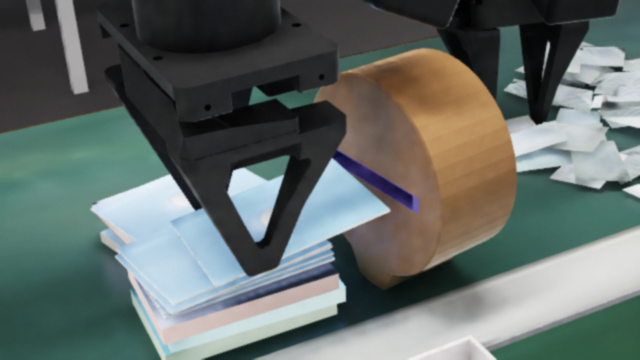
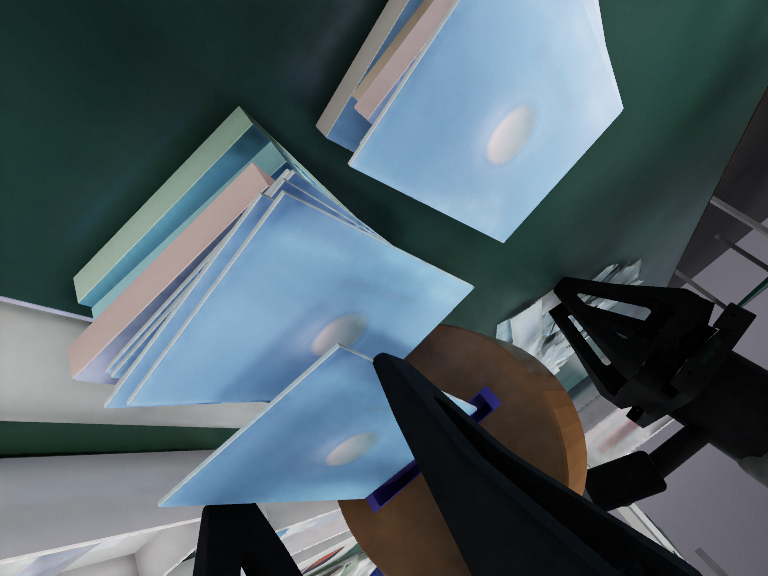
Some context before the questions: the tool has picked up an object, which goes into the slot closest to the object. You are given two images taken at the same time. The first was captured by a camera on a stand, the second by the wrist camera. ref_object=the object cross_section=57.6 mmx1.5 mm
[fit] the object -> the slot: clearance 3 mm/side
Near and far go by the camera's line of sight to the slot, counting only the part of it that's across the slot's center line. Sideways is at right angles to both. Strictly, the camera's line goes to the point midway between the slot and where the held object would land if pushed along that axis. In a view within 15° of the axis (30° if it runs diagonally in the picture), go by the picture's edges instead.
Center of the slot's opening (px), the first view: [369, 176]
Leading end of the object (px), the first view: [358, 182]
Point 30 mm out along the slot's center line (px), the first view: [318, 196]
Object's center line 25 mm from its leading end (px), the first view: [312, 201]
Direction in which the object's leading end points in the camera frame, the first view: [0.88, -0.36, 0.32]
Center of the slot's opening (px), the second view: [427, 452]
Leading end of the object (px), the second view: [418, 453]
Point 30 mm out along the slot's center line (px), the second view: [387, 463]
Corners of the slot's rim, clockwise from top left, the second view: [370, 490], [479, 393], [493, 409], [379, 507]
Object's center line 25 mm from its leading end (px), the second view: [385, 449]
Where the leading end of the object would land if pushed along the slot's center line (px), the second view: [426, 451]
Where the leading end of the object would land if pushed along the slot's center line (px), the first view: [370, 177]

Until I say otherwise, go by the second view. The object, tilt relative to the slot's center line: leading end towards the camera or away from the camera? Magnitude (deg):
4.8 degrees away

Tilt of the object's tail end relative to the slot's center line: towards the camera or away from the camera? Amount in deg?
4.8 degrees towards

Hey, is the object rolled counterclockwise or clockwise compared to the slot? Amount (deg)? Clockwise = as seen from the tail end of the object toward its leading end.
0.8 degrees clockwise

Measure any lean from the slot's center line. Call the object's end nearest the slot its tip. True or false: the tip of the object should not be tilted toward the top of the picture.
False

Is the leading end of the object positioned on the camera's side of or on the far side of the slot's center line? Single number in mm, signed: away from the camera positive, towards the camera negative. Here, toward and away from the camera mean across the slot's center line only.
0.6

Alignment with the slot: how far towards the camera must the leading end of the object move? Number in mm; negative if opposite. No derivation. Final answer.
0.6

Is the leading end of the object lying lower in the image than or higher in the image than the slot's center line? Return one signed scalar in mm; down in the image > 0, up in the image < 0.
-0.4

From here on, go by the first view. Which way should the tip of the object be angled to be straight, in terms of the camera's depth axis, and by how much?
Away from the camera, 10.5°
